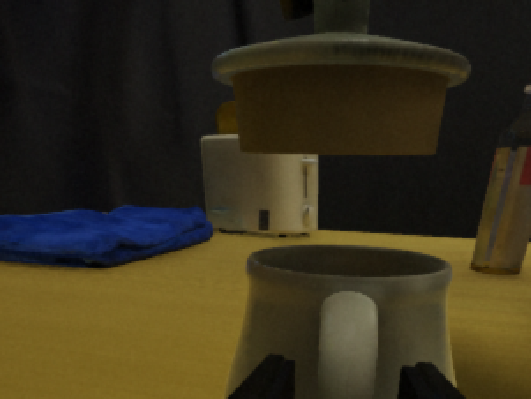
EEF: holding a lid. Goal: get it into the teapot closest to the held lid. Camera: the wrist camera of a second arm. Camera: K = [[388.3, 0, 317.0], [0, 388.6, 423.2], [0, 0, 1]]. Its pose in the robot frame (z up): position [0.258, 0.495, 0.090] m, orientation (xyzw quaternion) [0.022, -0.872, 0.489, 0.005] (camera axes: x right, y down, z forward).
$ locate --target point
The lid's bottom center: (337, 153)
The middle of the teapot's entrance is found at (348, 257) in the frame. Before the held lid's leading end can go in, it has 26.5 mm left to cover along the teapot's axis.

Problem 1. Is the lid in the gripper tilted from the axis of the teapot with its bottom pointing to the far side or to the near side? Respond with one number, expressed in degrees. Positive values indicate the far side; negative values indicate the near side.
4

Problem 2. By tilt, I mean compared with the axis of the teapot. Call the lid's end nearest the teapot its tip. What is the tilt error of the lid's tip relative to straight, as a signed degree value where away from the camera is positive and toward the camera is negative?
+4°

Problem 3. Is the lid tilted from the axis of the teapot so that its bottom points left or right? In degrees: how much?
Right, 1°

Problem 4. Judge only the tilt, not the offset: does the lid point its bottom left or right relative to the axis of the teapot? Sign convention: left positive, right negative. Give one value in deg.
-1

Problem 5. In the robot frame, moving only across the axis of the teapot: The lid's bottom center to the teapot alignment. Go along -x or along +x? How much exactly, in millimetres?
-x, 5 mm

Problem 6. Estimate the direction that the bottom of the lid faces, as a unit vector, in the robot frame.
[-0.02, -0.07, -1.00]

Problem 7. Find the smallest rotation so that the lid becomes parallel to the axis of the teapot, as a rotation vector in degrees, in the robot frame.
[4, -1, 0]

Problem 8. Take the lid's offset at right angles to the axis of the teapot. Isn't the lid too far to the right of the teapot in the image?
No

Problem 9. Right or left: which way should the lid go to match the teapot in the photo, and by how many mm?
Right, 5 mm

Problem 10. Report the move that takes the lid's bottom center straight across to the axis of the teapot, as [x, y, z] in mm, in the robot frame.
[-5.1, 0.1, 0.0]
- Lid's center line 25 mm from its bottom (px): (341, 24)
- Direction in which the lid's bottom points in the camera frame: [-0.01, 0.81, 0.58]
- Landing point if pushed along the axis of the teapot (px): (332, 257)
